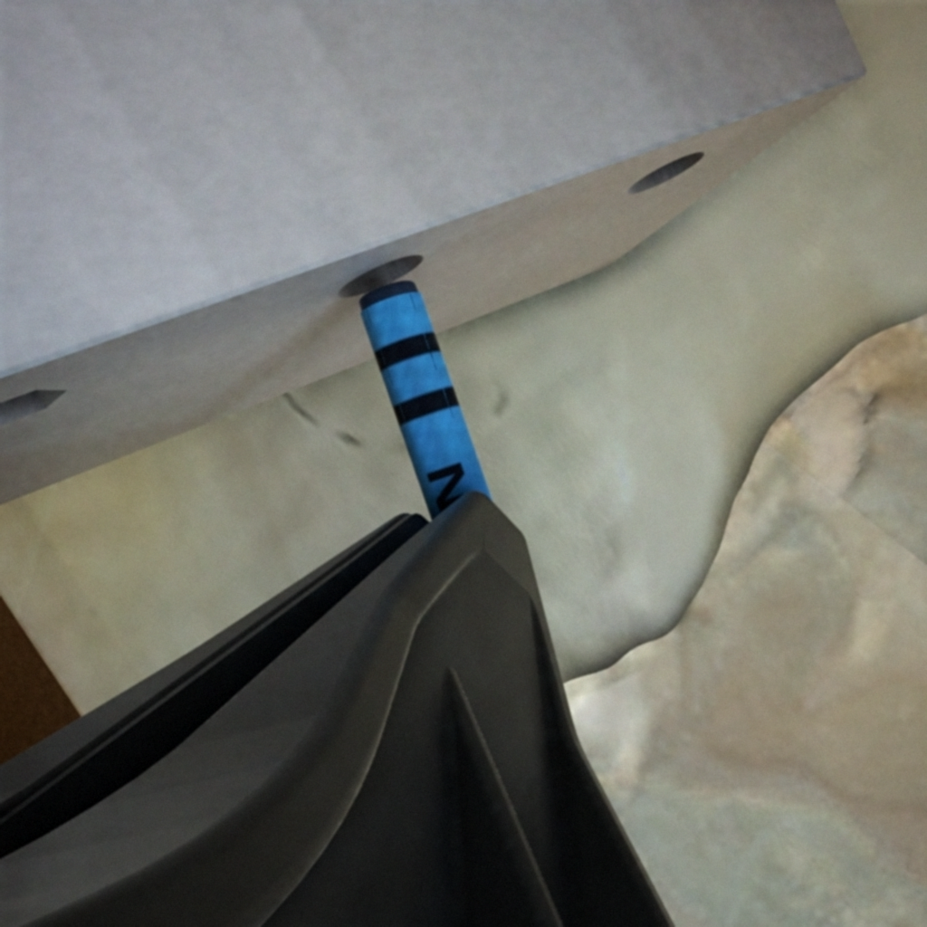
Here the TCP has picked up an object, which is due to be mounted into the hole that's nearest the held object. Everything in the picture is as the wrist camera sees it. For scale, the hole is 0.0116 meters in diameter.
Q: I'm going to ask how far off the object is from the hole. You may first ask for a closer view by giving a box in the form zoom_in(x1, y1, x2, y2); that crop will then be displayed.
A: zoom_in(280, 190, 640, 550)
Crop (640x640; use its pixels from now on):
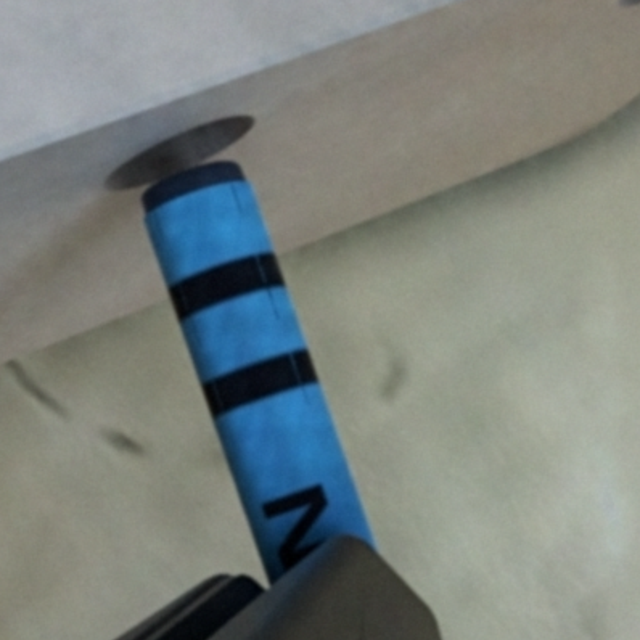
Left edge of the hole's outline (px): (103, 188)
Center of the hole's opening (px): (179, 153)
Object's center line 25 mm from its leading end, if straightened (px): (337, 506)
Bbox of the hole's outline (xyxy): [103, 115, 254, 190]
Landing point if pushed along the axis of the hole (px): (177, 152)
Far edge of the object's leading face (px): (193, 187)
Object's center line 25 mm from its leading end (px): (306, 518)
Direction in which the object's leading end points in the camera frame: [-0.33, -0.94, 0.01]
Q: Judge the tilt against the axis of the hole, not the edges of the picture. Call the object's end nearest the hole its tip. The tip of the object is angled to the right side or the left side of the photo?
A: It is angled to the right side.
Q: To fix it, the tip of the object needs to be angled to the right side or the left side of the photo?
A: It needs to be angled to the left side.
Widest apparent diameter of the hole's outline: 166 px
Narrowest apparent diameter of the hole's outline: 35 px
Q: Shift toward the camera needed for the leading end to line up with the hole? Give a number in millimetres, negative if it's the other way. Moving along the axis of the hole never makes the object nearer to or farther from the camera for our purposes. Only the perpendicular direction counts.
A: -1
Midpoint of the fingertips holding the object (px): (313, 594)
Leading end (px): (188, 177)
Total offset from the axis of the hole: 1 mm
